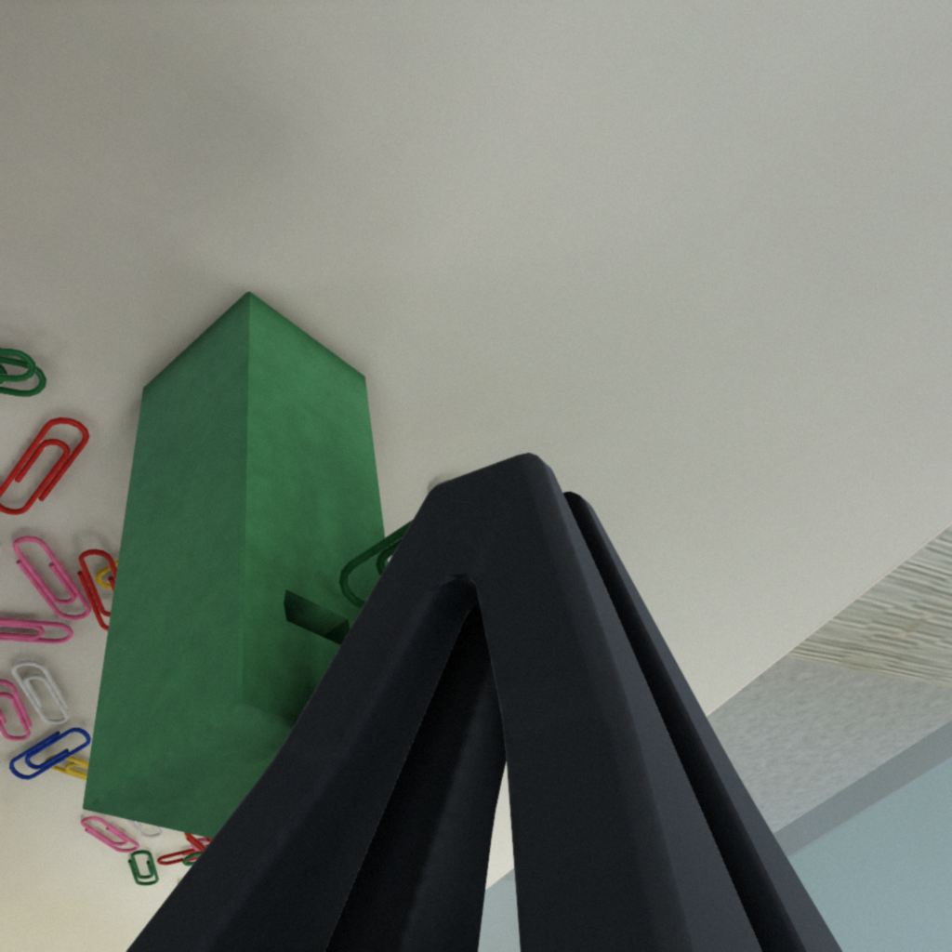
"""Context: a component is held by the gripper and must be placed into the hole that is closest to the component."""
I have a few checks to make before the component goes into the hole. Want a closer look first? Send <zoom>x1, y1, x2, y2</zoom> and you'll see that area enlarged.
<zoom>240, 530, 410, 700</zoom>
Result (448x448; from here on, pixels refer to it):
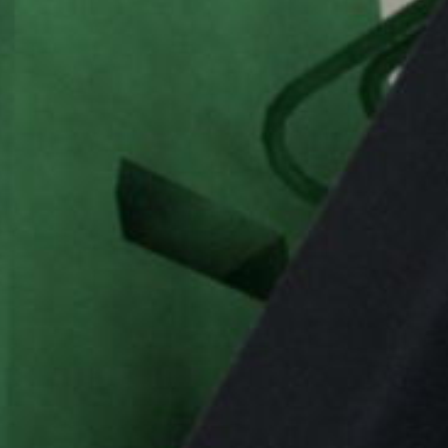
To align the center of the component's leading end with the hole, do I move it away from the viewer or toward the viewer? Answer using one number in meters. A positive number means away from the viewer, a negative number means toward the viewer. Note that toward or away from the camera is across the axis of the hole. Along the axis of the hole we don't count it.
-0.0037
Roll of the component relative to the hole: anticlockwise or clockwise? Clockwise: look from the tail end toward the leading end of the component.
Clockwise
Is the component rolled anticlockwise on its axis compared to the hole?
No
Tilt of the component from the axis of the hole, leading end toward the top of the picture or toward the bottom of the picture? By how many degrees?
1° up
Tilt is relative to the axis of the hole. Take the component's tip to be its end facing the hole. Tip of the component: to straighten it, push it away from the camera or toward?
Away
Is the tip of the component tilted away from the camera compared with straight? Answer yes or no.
no
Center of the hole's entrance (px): [207, 236]
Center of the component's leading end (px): [281, 180]
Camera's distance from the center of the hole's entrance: 10.7 cm
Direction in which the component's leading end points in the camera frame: [-0.78, 0.52, 0.34]
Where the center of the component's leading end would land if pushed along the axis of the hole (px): [244, 205]
